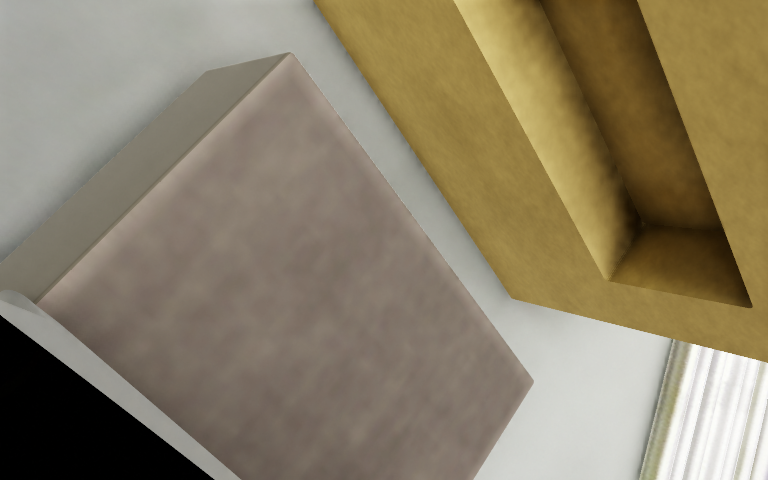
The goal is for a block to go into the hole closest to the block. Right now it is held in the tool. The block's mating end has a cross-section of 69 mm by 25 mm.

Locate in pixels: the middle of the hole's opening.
(597, 133)
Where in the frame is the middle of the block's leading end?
(385, 237)
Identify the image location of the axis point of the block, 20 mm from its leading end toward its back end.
(305, 335)
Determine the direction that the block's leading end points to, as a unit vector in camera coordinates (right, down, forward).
[0.59, -0.73, 0.35]
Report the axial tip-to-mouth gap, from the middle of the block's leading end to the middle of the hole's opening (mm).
24.8
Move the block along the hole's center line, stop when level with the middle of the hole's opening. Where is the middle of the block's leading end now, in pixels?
(472, 133)
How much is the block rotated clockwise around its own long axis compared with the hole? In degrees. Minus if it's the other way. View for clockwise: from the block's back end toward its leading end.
0
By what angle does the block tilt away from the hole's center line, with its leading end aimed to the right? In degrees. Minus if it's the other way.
-1
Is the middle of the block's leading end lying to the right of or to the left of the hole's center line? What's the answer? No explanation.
Left
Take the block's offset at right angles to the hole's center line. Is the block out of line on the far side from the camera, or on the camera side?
On the far side from the camera, 19.6 mm.
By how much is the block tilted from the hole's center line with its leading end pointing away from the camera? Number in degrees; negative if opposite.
0
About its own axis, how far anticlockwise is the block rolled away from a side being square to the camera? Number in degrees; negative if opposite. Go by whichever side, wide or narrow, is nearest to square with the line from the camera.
-33
